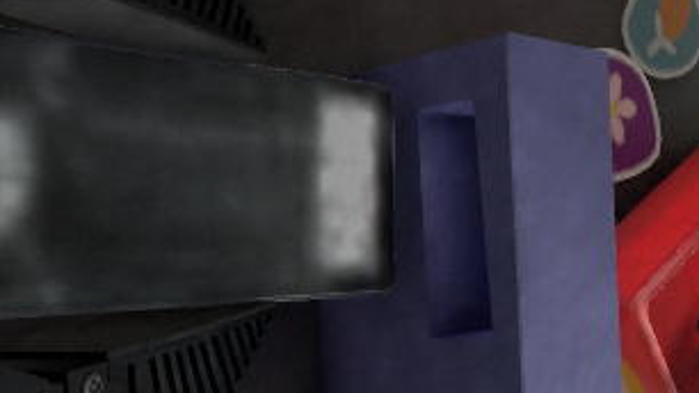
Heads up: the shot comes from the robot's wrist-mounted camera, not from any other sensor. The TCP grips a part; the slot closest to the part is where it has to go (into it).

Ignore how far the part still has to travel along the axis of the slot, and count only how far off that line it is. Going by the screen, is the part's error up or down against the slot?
The error is up on the screen.

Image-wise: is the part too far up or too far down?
Too far up

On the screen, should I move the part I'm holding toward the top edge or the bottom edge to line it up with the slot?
bottom

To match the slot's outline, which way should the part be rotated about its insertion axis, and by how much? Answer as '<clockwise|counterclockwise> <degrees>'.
counterclockwise 5

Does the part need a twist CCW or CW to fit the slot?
It needs a 5° twist CCW.

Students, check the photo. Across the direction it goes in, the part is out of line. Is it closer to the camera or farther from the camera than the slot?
Farther

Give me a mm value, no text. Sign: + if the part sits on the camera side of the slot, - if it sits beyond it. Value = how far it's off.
-24.3
